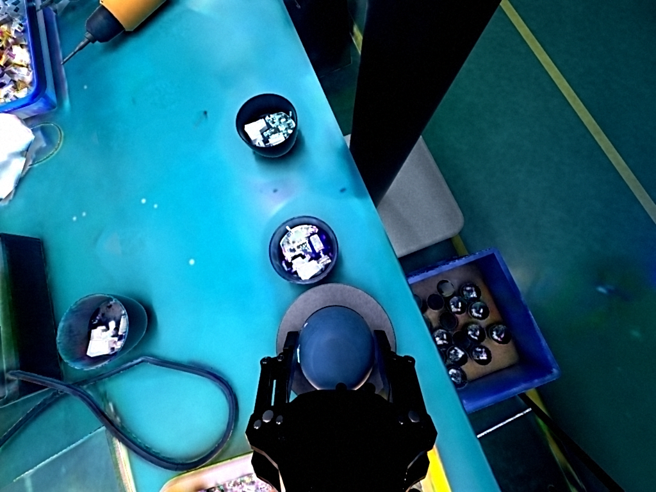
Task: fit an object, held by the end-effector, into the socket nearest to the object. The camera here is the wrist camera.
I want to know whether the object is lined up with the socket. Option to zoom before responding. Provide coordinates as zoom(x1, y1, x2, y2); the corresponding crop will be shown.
zoom(250, 250, 410, 410)
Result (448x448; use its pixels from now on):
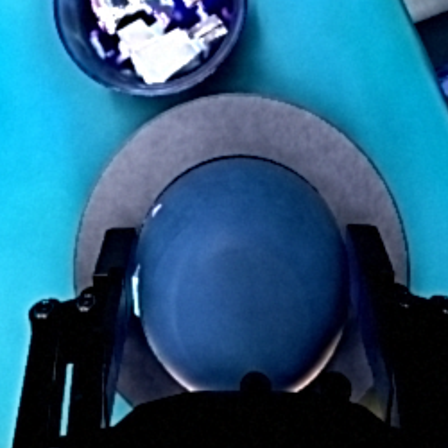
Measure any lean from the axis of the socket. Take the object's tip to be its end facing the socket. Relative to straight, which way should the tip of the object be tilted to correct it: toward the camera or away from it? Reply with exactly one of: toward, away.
away
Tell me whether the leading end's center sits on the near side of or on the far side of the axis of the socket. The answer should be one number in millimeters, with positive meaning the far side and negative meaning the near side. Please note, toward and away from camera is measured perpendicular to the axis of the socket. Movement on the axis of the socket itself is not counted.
-1.1
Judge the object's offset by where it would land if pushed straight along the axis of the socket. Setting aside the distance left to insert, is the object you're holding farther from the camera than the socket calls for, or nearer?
Nearer
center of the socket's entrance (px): (240, 264)
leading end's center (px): (240, 265)
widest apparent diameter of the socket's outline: 227 px
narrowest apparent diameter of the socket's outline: 212 px
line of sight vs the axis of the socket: 15°
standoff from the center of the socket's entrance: 4.5 mm
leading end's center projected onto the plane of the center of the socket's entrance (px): (240, 260)
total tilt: 4°
